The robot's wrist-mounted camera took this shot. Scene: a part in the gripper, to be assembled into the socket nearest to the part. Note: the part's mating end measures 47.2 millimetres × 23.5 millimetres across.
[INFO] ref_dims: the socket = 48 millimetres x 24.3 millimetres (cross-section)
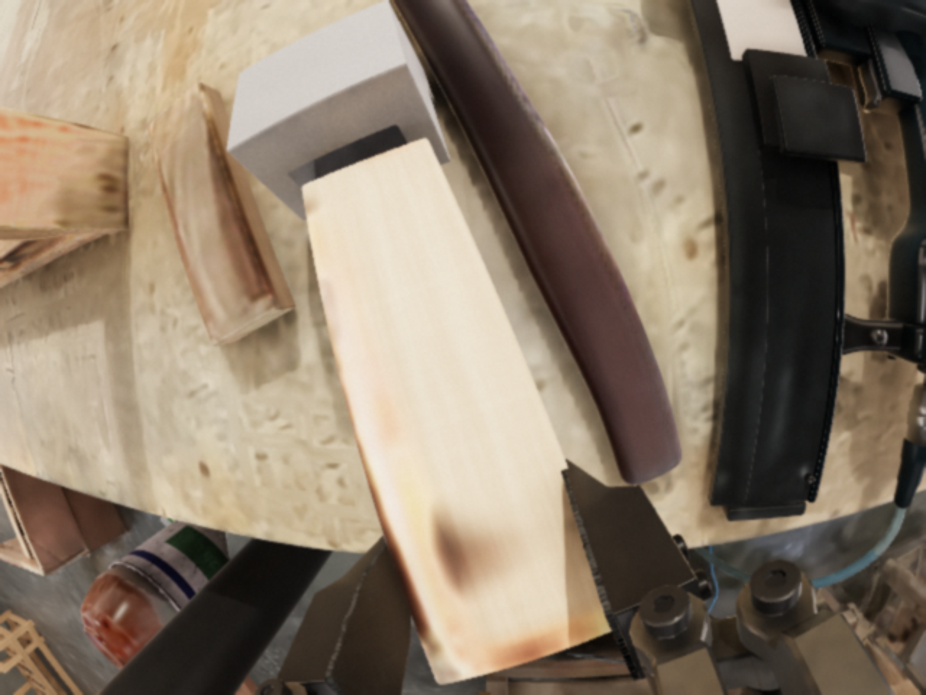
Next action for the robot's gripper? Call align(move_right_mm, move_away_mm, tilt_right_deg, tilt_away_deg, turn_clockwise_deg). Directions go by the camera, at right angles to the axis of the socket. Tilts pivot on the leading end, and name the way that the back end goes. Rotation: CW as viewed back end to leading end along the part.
align(-6.5, 8.0, -5, 4, -8)
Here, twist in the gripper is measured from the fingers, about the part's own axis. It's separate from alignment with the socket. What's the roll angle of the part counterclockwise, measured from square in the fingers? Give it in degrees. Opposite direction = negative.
-9
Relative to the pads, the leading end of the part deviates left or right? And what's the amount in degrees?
Right, 1°
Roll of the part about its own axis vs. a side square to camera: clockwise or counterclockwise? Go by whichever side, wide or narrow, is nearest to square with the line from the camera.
Counterclockwise
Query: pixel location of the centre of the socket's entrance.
(352, 166)
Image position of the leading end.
(371, 180)
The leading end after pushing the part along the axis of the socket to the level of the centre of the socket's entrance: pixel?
(367, 149)
